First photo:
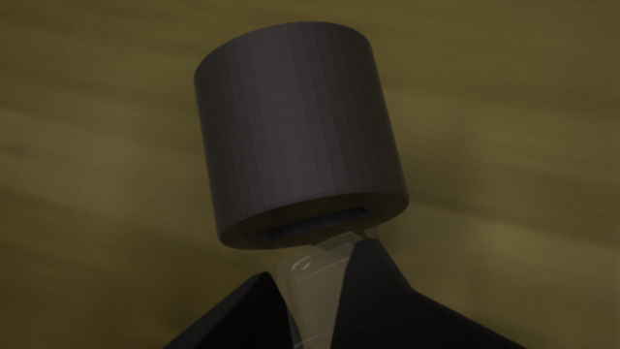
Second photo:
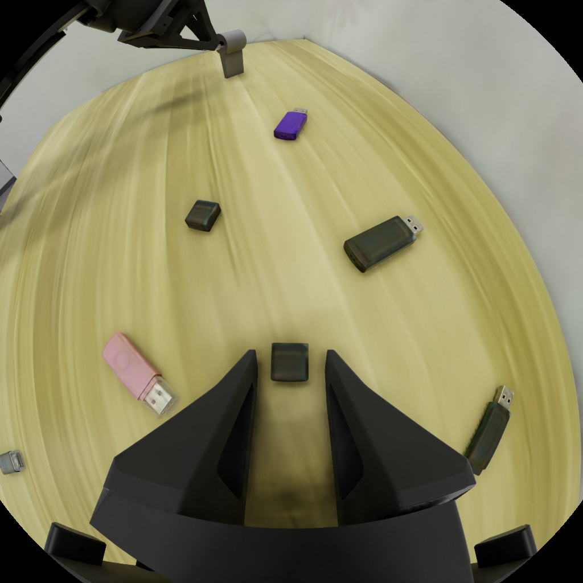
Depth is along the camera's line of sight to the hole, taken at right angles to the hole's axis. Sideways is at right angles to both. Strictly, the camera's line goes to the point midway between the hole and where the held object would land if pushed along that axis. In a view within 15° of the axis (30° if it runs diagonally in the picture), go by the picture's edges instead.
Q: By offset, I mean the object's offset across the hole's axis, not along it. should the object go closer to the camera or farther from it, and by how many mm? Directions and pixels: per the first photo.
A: closer to the camera, 3.7 mm
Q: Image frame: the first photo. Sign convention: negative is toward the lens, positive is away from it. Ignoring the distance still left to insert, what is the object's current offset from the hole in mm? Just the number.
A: 3.7
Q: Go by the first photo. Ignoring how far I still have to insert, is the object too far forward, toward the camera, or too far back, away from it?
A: It's too far back.
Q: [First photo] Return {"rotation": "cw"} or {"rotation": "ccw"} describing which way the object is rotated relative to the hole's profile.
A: {"rotation": "ccw"}
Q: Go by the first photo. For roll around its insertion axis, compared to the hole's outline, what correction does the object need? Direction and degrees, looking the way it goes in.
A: Clockwise 15°
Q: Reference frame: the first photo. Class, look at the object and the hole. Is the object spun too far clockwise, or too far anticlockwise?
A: anticlockwise
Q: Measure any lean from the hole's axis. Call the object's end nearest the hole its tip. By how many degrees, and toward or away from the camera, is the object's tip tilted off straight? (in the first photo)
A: 16 degrees, away from the camera.
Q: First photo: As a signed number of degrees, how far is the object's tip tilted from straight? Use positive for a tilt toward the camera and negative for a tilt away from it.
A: -16°
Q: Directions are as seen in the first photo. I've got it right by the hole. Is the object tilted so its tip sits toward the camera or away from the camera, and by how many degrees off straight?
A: Tip away from the camera, 16°
